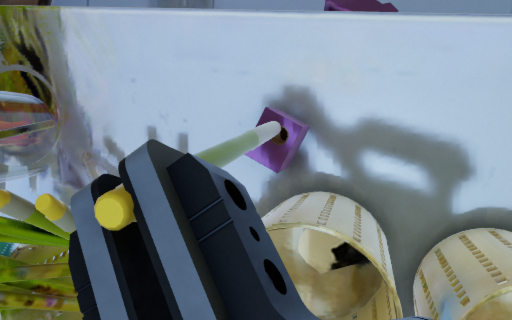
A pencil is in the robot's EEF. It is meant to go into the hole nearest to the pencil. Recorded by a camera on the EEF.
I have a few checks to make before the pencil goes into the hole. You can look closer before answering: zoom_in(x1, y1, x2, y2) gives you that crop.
zoom_in(240, 80, 340, 180)
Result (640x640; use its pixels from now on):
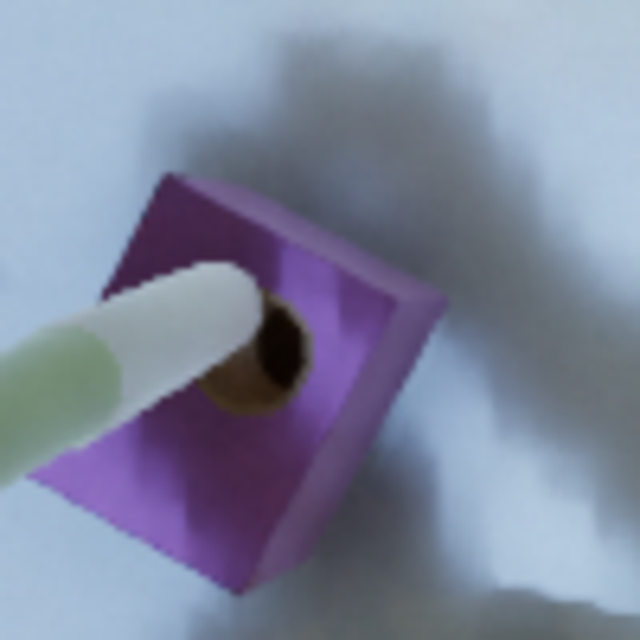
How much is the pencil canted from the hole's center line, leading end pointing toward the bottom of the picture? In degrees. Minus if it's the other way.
-4.1
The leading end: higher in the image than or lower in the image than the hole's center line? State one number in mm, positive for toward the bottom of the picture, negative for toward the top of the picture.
-4
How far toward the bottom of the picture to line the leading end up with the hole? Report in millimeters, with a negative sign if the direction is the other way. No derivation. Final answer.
4
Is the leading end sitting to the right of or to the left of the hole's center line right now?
Left
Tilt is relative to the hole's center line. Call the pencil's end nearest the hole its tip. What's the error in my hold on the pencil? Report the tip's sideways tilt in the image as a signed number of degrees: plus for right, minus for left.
-1.7°
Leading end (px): [219, 306]
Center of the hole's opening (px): [251, 352]
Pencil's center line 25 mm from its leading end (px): [166, 333]
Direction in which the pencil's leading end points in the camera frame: [0.19, -0.14, 0.97]
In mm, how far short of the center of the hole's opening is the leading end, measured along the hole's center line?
Unclear when looking along the axis: roughly 0 to 22 mm. A look from the side would settle it.
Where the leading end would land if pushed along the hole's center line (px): [238, 305]
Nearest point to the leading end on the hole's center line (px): [233, 354]
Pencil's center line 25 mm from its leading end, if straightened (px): [156, 308]
